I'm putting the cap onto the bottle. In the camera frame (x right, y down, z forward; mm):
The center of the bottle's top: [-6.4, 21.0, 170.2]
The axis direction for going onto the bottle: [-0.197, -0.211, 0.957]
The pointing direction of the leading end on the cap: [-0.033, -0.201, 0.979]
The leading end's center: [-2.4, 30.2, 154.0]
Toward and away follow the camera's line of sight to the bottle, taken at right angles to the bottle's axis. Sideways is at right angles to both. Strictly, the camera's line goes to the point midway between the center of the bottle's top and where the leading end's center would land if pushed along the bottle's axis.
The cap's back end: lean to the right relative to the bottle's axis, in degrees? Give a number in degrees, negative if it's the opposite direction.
-8

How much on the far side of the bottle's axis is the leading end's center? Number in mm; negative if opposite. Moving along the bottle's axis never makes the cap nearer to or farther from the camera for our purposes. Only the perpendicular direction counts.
5.2

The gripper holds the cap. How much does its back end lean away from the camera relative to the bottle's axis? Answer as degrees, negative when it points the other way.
-5
